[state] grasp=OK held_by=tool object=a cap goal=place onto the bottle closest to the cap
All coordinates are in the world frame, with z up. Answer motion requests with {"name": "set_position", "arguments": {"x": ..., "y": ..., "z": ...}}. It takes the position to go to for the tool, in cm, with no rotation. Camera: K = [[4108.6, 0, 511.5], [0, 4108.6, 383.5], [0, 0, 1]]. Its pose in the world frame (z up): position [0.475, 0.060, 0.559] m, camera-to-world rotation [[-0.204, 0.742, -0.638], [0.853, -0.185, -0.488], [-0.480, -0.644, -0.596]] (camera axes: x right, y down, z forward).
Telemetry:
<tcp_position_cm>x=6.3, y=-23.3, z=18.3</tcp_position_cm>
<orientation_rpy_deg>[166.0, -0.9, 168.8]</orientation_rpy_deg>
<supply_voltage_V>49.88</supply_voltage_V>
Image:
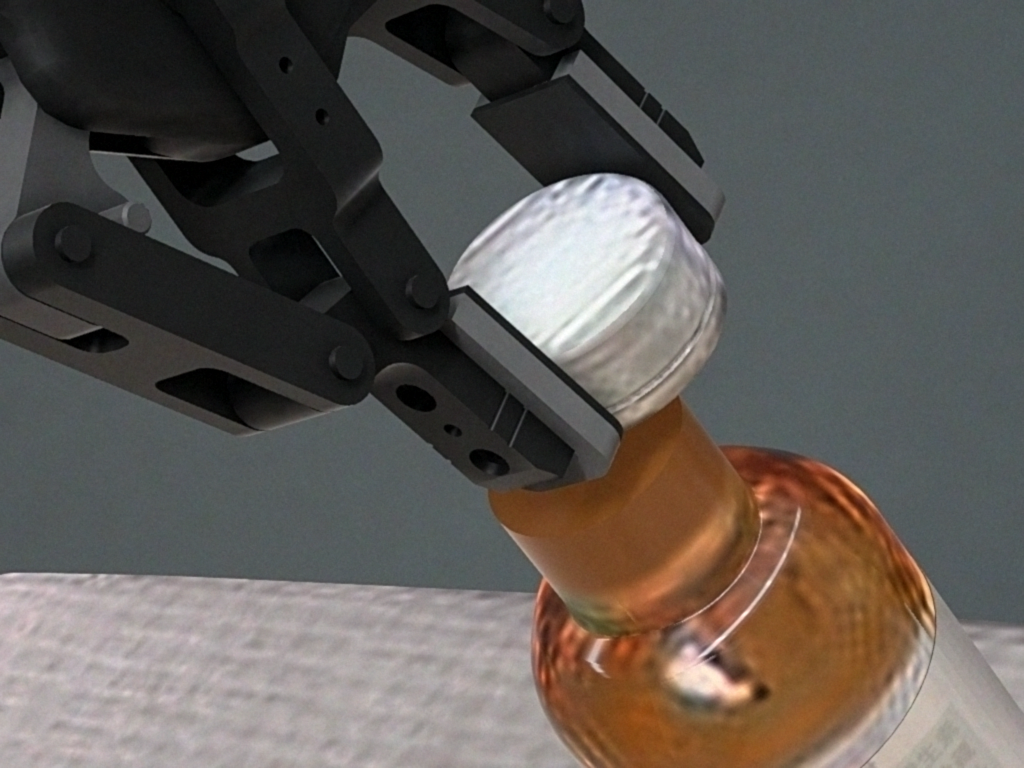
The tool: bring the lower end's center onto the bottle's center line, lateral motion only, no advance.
{"name": "set_position", "arguments": {"x": 7.6, "y": -23.9, "z": 18.3}}
